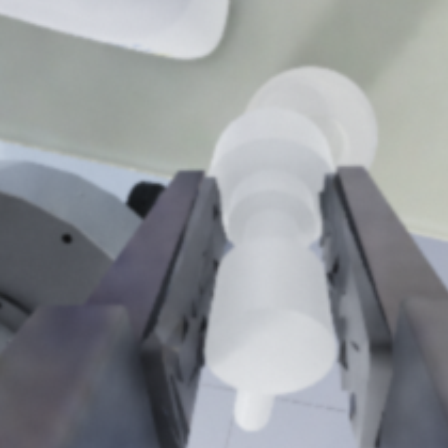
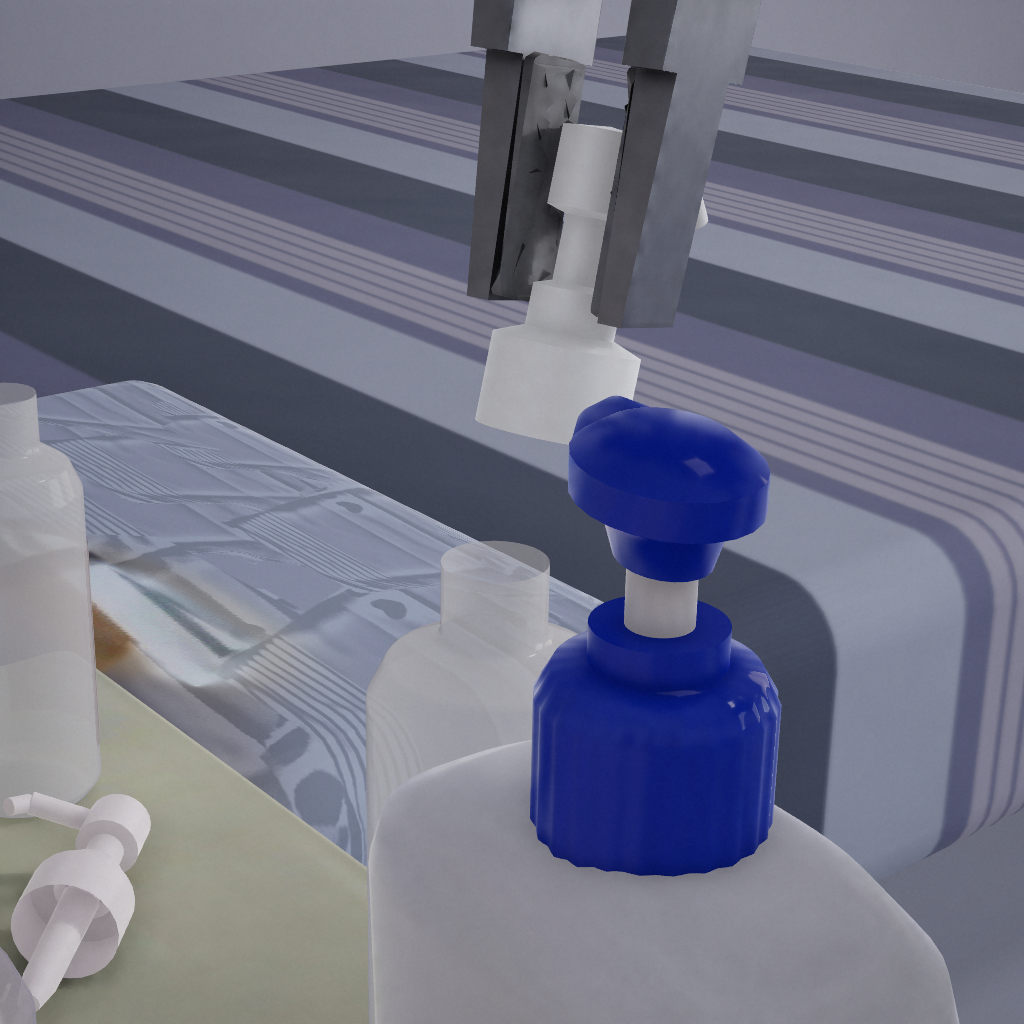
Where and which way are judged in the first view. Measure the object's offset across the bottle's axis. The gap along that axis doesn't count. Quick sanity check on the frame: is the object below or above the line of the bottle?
Above
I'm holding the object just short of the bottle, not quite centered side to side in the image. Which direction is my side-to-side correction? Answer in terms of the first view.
Rightward.
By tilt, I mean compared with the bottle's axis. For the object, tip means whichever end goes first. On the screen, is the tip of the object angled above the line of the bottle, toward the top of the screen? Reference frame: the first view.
Yes
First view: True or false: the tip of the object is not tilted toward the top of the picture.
False
